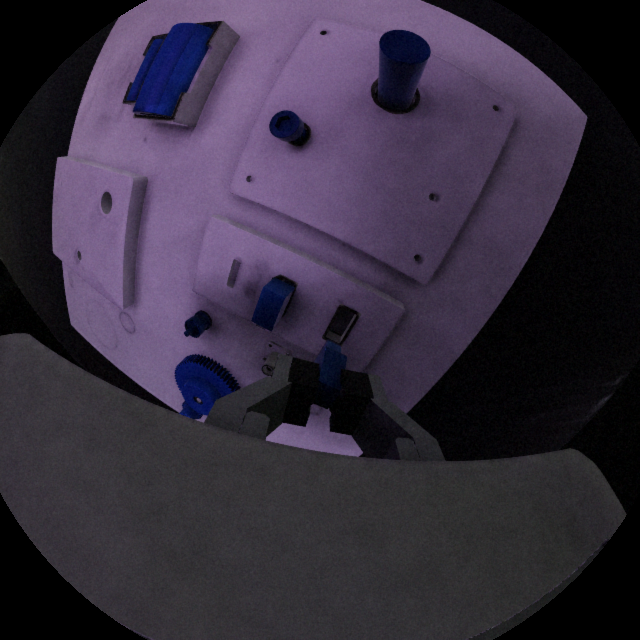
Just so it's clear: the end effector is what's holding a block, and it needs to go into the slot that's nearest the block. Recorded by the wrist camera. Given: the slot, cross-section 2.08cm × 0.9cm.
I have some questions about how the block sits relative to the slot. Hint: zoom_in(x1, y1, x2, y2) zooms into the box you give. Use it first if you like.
zoom_in(260, 290, 400, 430)
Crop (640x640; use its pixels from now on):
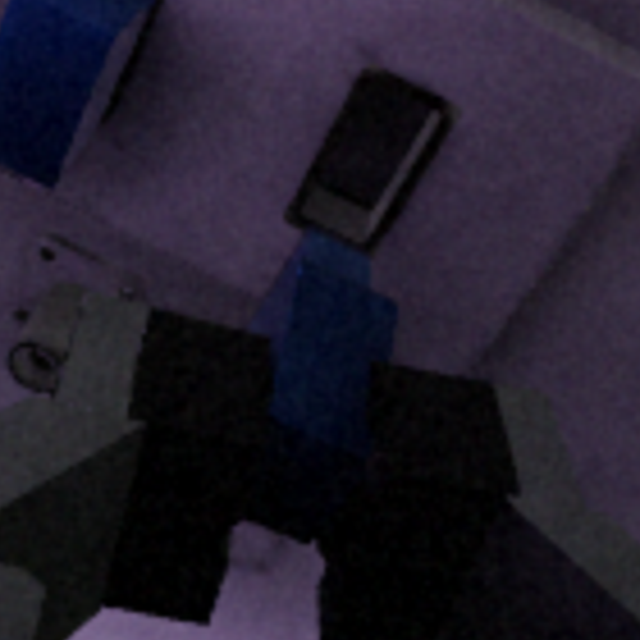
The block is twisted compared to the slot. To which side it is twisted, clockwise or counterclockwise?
Clockwise
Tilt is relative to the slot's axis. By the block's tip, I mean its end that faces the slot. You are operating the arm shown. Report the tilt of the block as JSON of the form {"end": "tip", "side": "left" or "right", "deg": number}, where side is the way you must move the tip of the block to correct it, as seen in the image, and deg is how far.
{"end": "tip", "side": "right", "deg": 8.4}
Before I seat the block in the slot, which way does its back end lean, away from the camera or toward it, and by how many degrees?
Toward the camera, by 6.5 degrees.
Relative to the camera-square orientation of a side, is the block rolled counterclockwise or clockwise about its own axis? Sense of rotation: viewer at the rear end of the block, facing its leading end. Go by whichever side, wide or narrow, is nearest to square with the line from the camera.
Clockwise
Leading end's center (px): (293, 309)
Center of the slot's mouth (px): (368, 167)
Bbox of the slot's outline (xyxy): [297, 79, 444, 249]
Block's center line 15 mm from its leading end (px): (291, 401)
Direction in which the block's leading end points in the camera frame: [0.02, -0.38, 0.92]
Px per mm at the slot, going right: 8.6
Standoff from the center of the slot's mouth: 30.2 mm
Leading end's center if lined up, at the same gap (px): (330, 317)
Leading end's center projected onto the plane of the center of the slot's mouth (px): (338, 161)
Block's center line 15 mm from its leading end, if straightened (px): (262, 410)
